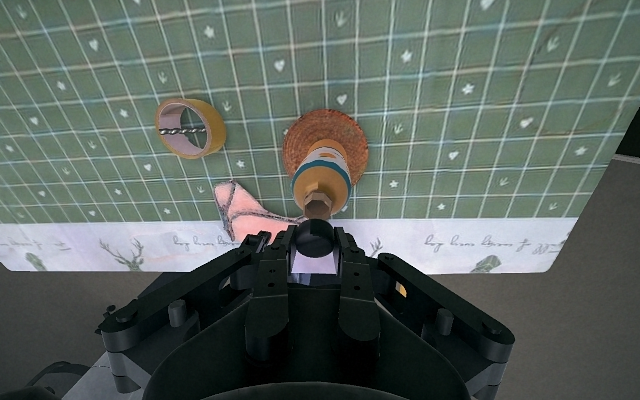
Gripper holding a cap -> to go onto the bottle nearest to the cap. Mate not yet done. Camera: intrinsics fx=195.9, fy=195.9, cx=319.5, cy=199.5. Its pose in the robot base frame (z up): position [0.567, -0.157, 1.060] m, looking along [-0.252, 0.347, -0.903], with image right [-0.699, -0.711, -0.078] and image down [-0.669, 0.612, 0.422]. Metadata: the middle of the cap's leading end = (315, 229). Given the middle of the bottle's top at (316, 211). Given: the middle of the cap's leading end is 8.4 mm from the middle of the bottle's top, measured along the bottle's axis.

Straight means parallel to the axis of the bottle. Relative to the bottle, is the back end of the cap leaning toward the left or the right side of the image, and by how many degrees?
Toward the right side, 7 degrees
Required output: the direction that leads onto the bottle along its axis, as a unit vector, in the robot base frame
[0.00, 0.00, -1.00]
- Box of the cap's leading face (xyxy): [297, 217, 333, 241]
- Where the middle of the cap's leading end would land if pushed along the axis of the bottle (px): (316, 224)
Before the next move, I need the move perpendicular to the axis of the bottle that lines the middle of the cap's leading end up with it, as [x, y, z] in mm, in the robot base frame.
[8.8, -9.2, 0.0]
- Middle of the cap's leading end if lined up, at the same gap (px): (315, 216)
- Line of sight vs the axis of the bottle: 29 deg
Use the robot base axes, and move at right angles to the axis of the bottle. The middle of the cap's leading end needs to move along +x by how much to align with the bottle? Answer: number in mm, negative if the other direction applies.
8.8
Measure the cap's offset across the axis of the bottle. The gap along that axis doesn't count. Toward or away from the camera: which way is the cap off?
Away from the camera
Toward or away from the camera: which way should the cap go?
Toward the camera
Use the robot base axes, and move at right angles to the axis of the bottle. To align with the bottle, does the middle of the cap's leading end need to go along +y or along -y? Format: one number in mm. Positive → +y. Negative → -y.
-9.2
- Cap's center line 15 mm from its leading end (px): (314, 245)
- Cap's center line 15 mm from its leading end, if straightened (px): (313, 241)
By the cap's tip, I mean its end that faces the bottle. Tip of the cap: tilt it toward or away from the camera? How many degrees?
Away, 15°
